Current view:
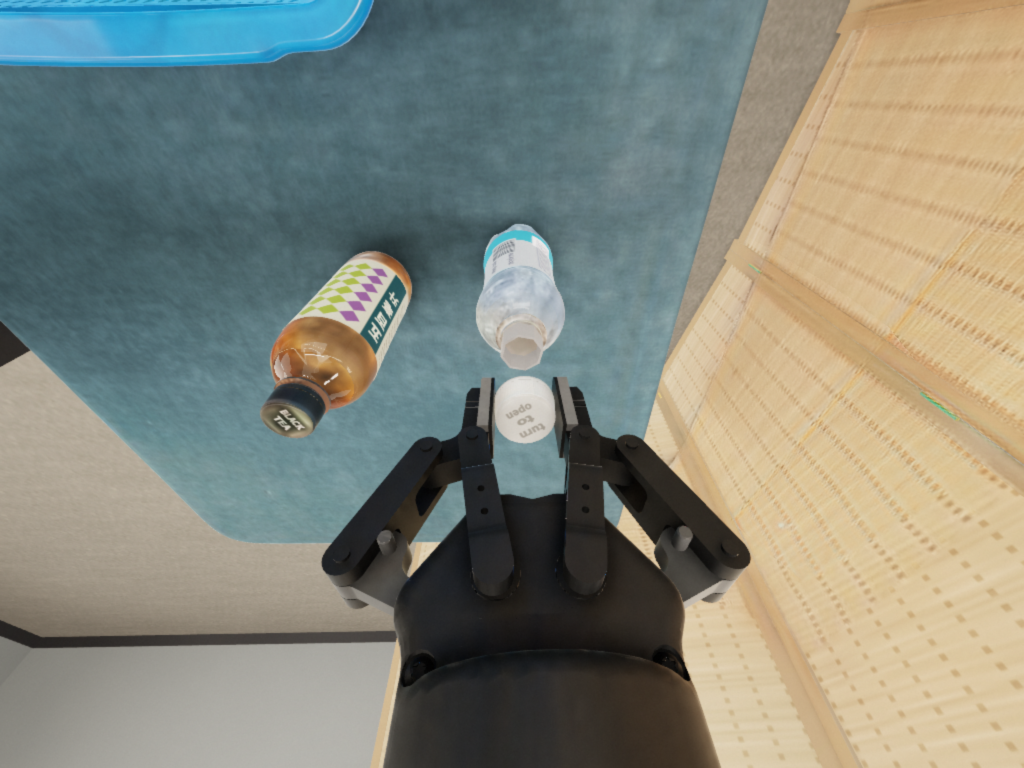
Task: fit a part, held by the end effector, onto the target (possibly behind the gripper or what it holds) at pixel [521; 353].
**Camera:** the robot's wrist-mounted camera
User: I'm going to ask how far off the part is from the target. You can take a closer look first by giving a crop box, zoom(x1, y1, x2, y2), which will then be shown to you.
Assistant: zoom(460, 290, 610, 440)
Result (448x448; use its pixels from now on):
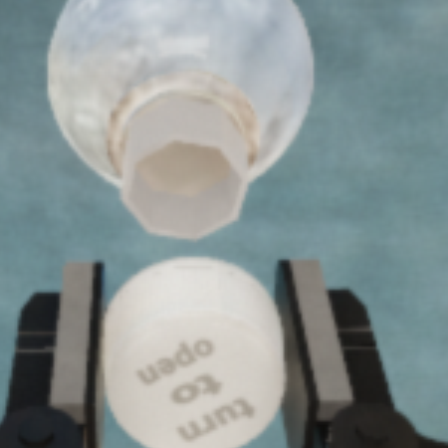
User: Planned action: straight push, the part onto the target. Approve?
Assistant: Not yet. Tilt the part's tail end 10° away from the camera, pivoting on its leading end. Move the part 6 mm towards the camera. Then slide it straight on.
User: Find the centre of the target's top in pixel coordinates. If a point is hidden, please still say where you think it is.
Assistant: (184, 190)
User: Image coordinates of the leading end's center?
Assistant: (191, 334)
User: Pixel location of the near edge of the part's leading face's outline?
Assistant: (187, 256)
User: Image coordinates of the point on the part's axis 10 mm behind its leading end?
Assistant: (193, 366)
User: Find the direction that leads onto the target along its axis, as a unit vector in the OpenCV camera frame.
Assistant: [0.00, -0.63, 0.78]
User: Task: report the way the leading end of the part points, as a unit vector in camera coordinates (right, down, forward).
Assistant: [-0.02, -0.49, 0.87]
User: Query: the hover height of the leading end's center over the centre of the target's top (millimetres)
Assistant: 36 mm
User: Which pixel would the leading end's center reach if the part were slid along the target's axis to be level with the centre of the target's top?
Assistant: (186, 213)
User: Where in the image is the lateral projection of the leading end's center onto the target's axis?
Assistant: (189, 310)
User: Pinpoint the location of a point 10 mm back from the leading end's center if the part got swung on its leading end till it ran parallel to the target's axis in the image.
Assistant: (192, 374)
